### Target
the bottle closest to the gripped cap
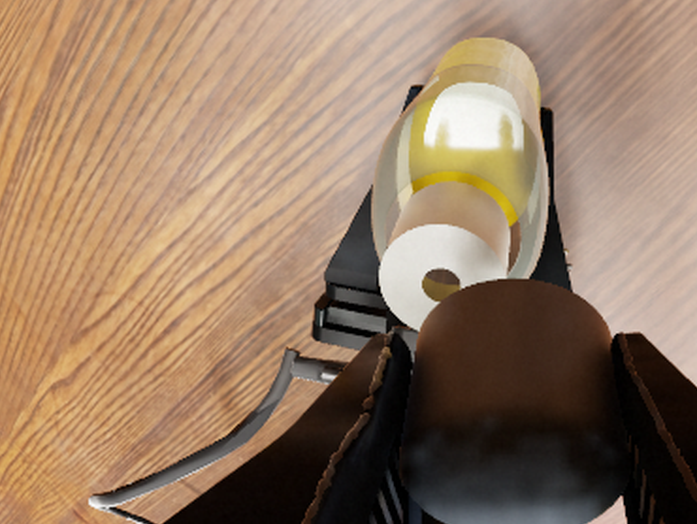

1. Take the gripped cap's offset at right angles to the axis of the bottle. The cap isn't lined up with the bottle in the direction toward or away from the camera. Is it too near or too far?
Too near

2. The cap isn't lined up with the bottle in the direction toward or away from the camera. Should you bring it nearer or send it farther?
Farther

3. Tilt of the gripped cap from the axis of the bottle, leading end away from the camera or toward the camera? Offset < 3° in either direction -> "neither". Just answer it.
toward

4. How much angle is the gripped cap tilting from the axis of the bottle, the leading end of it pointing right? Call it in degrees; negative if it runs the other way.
-1.2

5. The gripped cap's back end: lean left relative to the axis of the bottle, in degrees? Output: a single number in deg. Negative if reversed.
-1.2
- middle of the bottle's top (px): (441, 285)
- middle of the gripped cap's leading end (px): (515, 356)
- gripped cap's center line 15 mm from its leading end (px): (514, 424)
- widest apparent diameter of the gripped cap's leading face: 197 px
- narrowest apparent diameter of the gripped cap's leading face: 141 px
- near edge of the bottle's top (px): (447, 226)
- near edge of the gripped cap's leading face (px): (529, 279)
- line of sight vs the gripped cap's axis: 43.0°
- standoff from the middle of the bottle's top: 28 mm
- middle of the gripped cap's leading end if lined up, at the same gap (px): (423, 364)
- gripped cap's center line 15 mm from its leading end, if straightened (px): (514, 414)
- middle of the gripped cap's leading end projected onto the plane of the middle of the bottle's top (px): (516, 278)
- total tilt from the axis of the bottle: 8.5°
